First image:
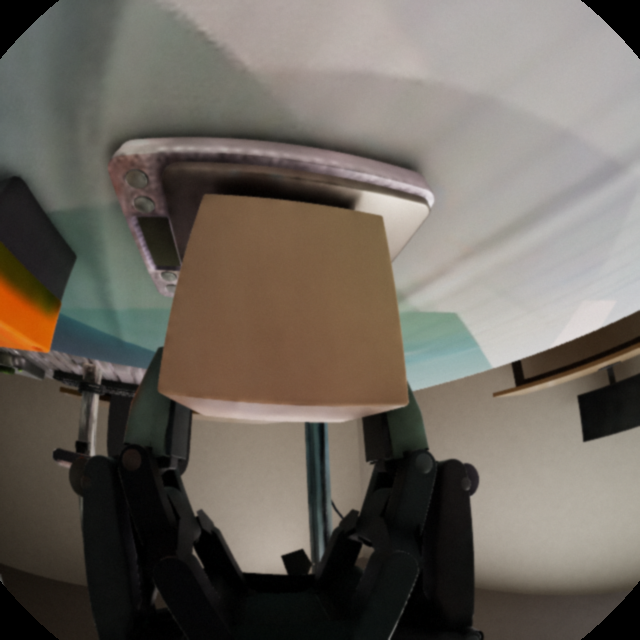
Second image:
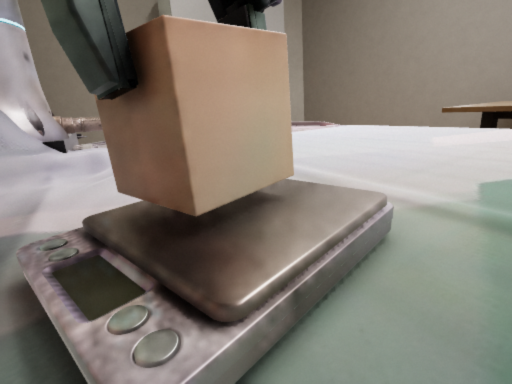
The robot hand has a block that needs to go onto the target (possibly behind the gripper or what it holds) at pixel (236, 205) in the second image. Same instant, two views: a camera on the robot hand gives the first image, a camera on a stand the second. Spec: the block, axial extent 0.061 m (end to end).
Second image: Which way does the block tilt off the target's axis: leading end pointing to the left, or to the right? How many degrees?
Right, 1°
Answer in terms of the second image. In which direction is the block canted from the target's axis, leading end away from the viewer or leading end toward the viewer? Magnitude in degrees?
Away, 1°
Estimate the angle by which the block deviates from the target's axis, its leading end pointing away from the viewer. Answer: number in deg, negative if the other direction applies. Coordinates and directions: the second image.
1
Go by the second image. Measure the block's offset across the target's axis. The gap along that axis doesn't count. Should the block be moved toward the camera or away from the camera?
toward the camera
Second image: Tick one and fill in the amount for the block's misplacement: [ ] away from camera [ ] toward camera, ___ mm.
Away from camera, 12 mm
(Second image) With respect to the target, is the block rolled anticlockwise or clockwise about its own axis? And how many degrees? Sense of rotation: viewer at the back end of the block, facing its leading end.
Anticlockwise, 2°
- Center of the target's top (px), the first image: [284, 263]
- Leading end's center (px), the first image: [285, 255]
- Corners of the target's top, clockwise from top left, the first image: [155, 168], [437, 207], [351, 314], [193, 304]
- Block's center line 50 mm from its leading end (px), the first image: [279, 382]
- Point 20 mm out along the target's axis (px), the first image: [284, 301]
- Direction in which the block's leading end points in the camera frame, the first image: [-0.01, -0.92, 0.40]
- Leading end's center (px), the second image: [207, 184]
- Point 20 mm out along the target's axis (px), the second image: [231, 161]
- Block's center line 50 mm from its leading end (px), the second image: [190, 70]
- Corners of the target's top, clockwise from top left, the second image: [75, 218], [239, 171], [392, 192], [226, 314]
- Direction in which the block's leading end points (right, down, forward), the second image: [0.08, 0.95, 0.30]
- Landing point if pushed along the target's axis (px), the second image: [208, 200]
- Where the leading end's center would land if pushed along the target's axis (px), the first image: [285, 239]
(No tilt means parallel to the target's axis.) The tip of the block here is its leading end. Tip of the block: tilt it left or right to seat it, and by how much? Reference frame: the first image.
Left by 2°
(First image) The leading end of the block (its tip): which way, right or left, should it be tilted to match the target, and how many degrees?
Left, 2°
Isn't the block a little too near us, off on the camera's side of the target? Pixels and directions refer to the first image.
Yes
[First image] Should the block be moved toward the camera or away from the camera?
away from the camera
